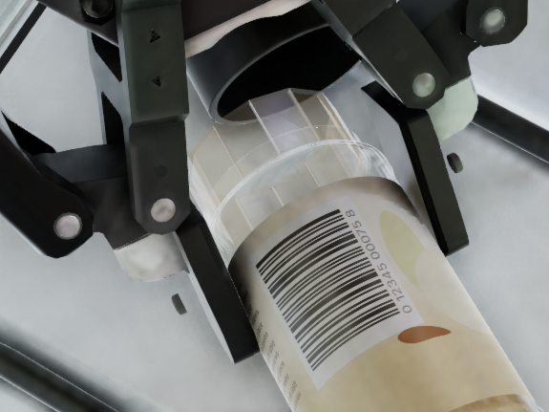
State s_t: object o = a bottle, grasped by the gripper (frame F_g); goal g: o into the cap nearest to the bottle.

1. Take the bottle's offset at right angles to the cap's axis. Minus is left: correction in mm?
14.7 mm
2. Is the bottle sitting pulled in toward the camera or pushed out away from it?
Pushed out away from the camera, 2.4 mm.
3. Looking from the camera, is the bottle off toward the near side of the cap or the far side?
Far side
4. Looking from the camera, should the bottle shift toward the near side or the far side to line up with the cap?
Near side
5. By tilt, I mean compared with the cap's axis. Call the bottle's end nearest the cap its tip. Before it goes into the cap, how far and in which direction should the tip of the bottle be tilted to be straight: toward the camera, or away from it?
14° toward the camera
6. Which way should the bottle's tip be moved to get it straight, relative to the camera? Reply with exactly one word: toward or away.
toward
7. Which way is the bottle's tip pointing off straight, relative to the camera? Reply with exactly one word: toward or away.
away
